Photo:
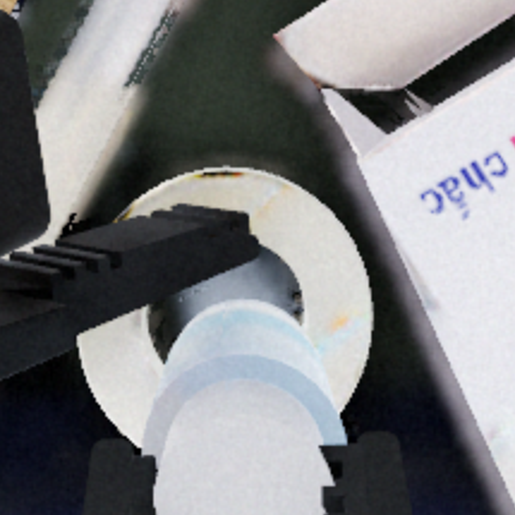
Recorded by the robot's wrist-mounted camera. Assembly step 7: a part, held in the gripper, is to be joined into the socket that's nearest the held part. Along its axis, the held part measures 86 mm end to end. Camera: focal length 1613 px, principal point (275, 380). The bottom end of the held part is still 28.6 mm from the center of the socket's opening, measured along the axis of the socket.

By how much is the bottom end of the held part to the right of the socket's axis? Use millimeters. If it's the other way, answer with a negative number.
3.0

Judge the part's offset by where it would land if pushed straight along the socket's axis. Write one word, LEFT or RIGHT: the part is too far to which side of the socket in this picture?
RIGHT

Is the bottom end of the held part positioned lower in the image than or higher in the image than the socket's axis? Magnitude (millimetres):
Lower, 4.2 mm

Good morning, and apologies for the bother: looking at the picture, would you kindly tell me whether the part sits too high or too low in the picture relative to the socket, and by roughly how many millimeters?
Too low, by 4.2 mm

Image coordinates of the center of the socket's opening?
(224, 322)

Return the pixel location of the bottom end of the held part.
(244, 372)

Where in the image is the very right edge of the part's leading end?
(319, 372)

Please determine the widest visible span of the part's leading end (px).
149 px

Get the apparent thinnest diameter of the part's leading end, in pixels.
144 px

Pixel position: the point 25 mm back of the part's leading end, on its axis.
(244, 399)

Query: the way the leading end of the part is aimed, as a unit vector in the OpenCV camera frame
[-0.02, -0.14, 0.99]

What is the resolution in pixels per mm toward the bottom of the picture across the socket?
6.2

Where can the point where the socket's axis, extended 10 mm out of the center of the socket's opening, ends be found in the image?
(224, 329)

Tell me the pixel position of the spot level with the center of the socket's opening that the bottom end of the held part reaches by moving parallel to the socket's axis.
(243, 348)

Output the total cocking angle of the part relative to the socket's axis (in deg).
1°

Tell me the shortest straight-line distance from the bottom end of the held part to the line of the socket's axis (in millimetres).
5.2 mm
